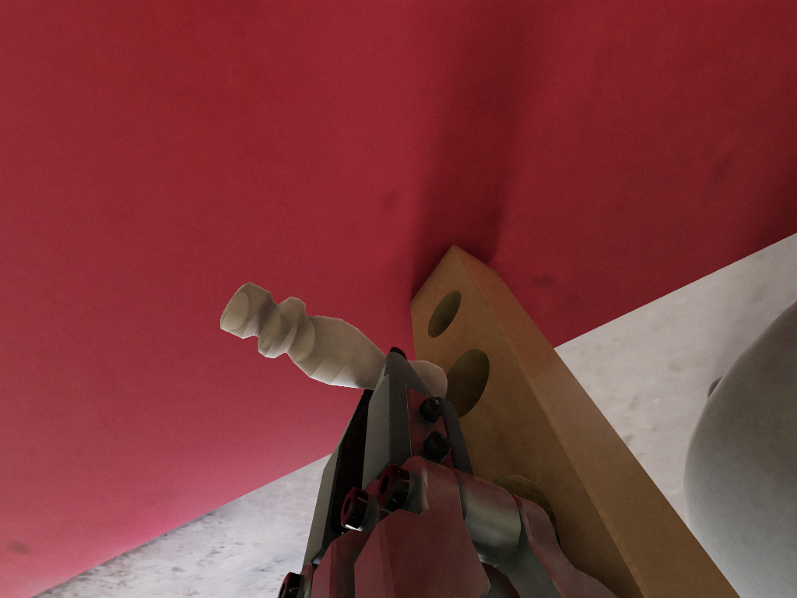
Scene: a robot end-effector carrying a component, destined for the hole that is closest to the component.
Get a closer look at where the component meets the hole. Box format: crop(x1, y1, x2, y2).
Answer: crop(150, 210, 530, 590)
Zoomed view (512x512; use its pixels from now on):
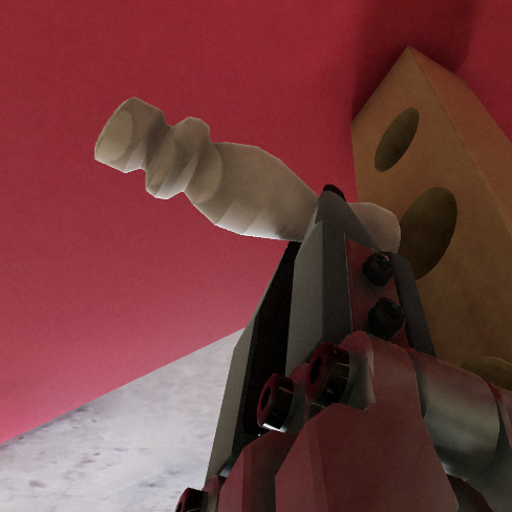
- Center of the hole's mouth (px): [421, 232]
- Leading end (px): [378, 252]
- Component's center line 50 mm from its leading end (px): [216, 170]
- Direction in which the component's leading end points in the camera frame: [0.84, 0.49, 0.25]
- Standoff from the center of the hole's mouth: 8.5 mm
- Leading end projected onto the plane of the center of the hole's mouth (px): [403, 264]
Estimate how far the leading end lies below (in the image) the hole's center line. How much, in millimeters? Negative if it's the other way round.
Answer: 10.3
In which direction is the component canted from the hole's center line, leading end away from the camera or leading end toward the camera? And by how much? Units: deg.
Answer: 0°
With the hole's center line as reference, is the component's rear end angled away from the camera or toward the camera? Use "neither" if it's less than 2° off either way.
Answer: neither
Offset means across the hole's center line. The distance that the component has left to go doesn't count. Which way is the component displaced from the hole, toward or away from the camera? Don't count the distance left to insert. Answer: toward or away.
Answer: away
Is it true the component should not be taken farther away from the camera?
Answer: Yes
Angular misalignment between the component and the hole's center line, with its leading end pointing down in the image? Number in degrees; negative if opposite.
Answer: 1
